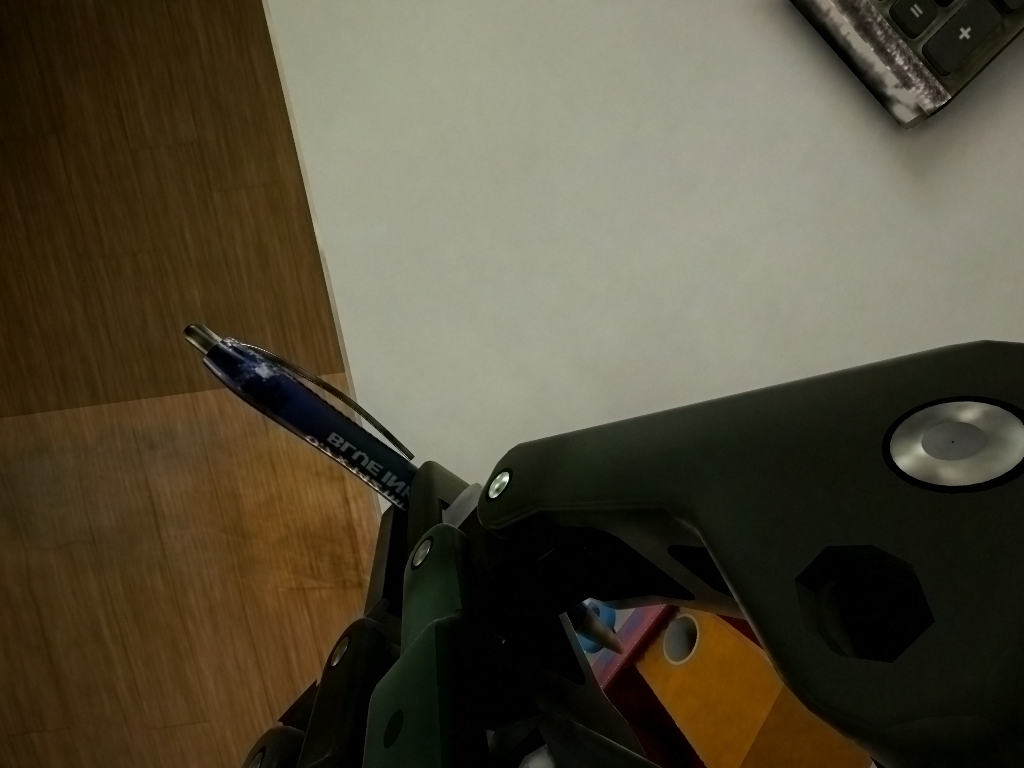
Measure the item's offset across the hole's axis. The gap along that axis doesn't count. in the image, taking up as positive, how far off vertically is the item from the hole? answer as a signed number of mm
-12.1 mm
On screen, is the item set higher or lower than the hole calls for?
lower
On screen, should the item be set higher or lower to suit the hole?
higher
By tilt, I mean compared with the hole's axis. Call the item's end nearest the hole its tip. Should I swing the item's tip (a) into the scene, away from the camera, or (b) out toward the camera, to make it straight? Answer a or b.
b
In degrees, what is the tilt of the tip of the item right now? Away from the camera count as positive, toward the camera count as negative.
+8°
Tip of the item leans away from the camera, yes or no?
Yes
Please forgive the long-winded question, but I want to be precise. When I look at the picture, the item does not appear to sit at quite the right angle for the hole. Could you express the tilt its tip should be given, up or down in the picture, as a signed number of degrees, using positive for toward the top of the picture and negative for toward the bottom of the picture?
+3°
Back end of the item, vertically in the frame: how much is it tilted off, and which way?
3°, up
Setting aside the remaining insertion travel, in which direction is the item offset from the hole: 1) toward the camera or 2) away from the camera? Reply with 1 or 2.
1
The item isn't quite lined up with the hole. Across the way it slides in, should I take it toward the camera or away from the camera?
away
